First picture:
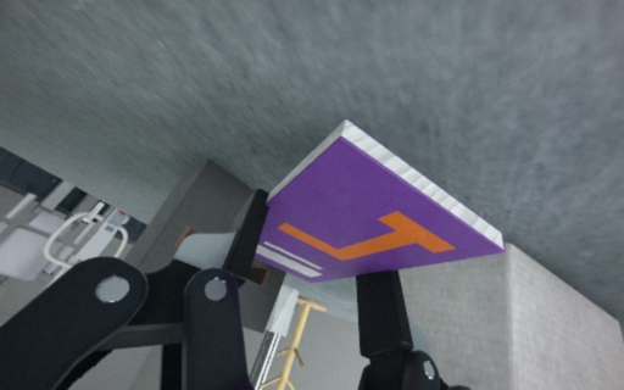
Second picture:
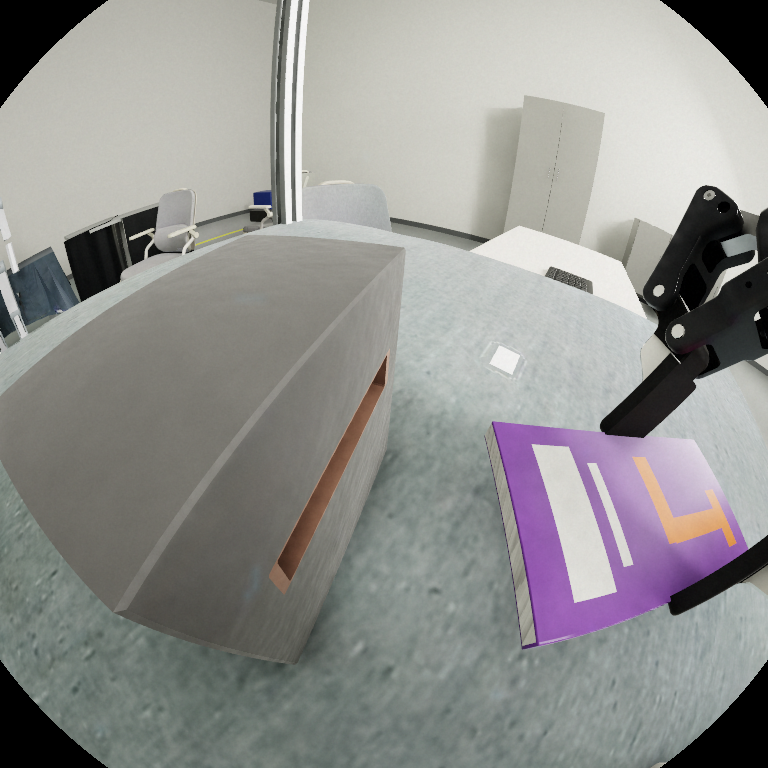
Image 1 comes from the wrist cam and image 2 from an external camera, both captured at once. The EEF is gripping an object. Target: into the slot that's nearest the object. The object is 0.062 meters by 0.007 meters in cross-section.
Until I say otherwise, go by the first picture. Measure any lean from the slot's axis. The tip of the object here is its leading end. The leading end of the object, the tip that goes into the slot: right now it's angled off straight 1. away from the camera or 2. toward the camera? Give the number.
1

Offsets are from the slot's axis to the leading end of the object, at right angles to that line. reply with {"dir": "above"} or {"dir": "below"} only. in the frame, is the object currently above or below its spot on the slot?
{"dir": "above"}

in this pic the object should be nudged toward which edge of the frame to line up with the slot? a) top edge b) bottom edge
b

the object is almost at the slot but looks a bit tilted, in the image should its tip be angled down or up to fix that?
its tip should be angled up.

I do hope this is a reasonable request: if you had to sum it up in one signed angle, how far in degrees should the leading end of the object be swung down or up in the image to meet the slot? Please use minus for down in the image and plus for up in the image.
+10°

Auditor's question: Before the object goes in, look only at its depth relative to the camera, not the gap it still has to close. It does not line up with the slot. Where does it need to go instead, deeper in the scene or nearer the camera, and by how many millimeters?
Nearer the camera, 7 mm
